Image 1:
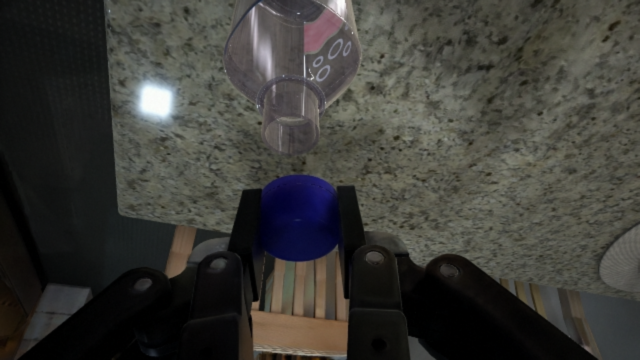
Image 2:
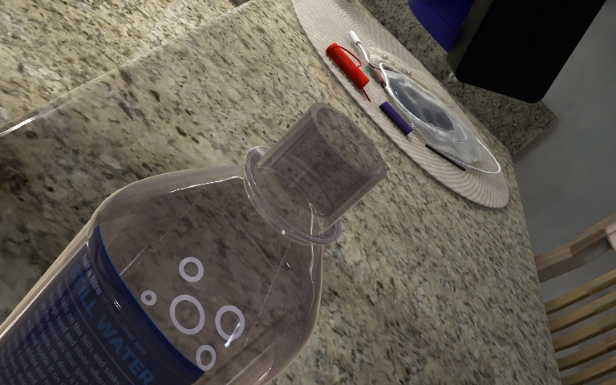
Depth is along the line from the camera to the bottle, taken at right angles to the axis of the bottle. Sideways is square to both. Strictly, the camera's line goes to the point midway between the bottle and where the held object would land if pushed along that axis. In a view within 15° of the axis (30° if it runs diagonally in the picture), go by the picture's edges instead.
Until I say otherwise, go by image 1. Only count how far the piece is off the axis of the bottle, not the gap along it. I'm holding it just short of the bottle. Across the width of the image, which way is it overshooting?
To the right.
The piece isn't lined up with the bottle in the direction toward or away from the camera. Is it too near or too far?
Too far
